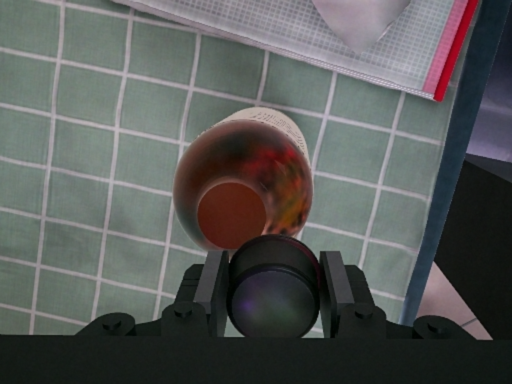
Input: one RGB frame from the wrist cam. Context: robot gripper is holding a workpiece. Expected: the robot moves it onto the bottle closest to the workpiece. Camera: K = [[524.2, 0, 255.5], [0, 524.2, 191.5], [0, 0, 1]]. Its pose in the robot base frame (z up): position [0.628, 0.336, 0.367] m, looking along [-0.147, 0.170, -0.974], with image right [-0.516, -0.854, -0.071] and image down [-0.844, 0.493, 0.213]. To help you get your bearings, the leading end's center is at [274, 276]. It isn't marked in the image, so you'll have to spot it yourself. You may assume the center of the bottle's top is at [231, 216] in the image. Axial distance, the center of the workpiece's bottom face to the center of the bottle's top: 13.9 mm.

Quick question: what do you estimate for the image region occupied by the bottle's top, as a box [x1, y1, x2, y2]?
[196, 182, 266, 249]

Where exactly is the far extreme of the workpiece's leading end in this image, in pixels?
[263, 315]

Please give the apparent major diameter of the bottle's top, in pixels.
70

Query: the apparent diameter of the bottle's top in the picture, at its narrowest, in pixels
66

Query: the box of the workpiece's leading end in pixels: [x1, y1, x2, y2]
[227, 233, 321, 317]

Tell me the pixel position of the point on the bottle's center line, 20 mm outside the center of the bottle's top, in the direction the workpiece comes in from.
[224, 231]

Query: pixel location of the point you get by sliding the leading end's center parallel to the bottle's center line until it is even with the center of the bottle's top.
[275, 263]

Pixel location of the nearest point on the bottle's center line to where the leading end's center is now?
[227, 226]

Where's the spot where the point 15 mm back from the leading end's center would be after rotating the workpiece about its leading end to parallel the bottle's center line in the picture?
[272, 293]

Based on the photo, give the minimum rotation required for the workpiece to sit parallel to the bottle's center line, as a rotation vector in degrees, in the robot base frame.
[3, 6, 0]

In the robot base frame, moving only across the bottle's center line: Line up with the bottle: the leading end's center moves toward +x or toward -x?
+x

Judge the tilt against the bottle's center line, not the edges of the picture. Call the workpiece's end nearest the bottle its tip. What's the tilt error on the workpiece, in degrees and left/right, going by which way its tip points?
2° left

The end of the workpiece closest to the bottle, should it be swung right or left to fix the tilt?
It should be swung right.

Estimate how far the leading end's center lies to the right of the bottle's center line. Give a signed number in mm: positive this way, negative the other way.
+20.5

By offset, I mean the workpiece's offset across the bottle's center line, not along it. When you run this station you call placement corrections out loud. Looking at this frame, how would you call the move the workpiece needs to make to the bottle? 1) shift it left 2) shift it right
1

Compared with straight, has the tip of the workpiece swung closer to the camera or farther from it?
closer

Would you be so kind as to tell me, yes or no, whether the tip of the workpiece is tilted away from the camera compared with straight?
No

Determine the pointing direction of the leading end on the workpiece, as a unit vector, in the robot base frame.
[0.11, -0.05, -0.99]

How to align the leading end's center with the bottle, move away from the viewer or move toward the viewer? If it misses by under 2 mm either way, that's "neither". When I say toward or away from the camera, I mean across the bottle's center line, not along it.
toward

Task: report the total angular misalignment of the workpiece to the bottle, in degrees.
7
